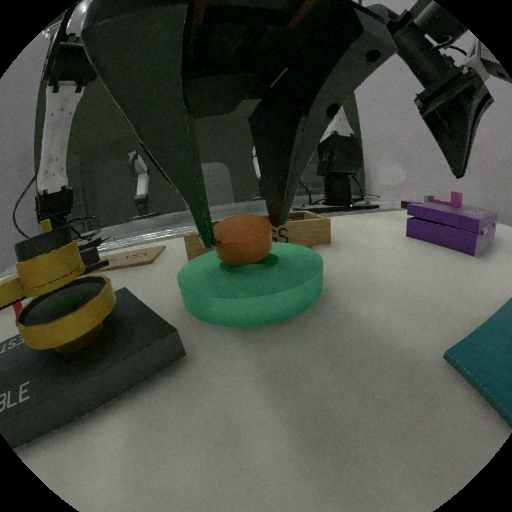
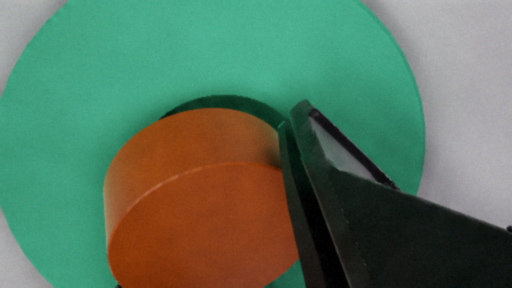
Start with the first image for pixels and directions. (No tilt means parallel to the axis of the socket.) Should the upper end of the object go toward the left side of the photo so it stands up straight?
No
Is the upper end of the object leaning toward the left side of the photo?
Yes
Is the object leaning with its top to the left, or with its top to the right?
Top to the left
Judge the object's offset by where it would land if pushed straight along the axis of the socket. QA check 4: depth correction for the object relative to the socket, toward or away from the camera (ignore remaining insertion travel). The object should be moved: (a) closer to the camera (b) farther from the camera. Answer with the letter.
a
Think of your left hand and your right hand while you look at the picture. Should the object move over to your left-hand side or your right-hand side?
It should move over to the right-hand side.
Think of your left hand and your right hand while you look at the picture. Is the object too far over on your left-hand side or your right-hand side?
It's too far over on the left-hand side.
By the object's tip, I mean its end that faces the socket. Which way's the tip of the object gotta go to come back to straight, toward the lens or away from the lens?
Toward
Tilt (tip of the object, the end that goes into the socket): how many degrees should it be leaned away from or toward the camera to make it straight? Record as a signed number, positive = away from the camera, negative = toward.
-18°
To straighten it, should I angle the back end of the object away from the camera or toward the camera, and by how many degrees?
Away from the camera, 18 degrees
